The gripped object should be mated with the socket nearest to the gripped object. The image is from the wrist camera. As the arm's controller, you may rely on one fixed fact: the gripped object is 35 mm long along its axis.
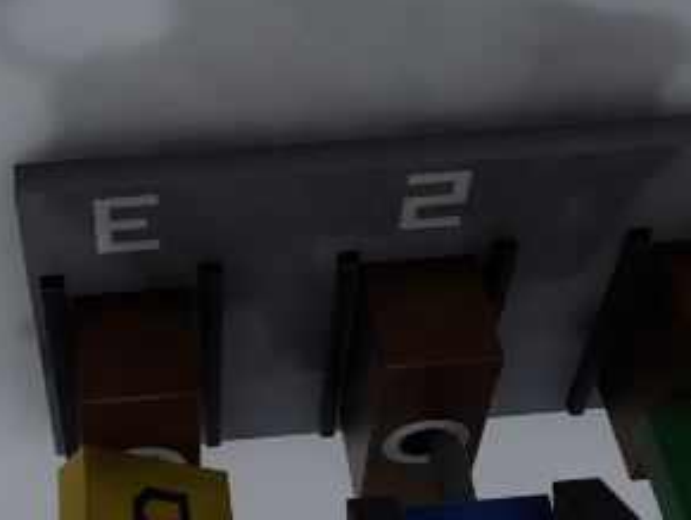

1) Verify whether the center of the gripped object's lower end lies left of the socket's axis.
No

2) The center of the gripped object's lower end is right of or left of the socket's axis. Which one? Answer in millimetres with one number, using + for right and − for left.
3

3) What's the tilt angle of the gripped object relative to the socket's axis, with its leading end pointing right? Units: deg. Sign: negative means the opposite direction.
2

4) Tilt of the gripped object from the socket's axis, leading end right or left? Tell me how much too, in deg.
2 degrees right

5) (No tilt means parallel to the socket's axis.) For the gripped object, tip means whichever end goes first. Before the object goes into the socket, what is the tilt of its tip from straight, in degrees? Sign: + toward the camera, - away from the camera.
+8°

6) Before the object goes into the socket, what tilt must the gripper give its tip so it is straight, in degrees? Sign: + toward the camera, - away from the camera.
-8°

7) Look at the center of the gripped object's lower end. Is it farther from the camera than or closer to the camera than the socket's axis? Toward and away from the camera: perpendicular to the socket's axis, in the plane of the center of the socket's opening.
Closer

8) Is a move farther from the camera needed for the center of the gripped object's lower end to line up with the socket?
Yes

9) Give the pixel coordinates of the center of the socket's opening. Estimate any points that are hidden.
[426, 442]

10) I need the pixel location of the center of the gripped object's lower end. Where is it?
[443, 437]

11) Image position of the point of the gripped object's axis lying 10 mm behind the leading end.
[457, 503]

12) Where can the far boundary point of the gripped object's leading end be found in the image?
[444, 442]

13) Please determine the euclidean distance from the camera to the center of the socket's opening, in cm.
22.4 cm

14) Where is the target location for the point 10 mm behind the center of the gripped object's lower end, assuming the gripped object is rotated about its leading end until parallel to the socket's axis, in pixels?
[458, 499]

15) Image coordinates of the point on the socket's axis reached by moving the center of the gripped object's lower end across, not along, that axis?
[427, 445]

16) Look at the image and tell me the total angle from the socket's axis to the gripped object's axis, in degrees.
8
